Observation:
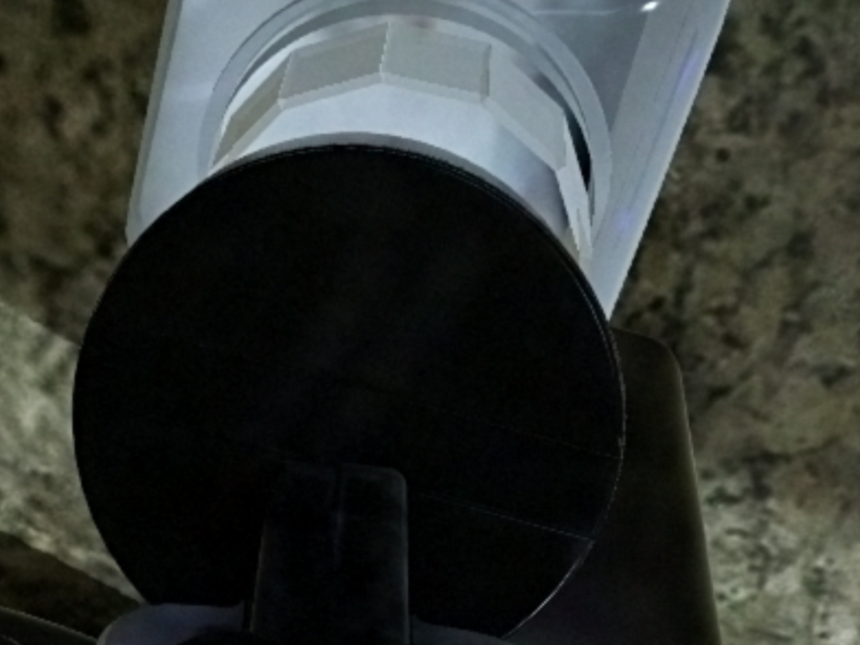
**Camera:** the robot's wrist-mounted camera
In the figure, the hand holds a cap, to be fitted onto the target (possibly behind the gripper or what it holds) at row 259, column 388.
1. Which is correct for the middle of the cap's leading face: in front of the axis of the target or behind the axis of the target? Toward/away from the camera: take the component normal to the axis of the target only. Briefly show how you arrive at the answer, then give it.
Leading end at (350,382), target at (388,259)
Gap along the axis ≈ 26.3 mm
Pushed straight on, it lands at (369,270)
Its miss has a component of 13.8 px away from the viewer
Scale that way ≈ 7.11 px/mm
Offset = 13.8 / 7.11 = 1.9 mm
Final answer: Behind
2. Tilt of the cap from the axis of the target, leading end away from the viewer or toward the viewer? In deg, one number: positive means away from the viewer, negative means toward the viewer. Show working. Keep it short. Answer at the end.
If it were straight, the cap would be seen about 32° from end-on
It's seen about 12° from end-on
Its tail end leans 32 - 12 = 20° toward the viewer, so its leading end points away from the viewer
Final answer: 20
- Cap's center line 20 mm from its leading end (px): (343,424)
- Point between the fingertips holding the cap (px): (325,551)
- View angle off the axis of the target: 28 deg
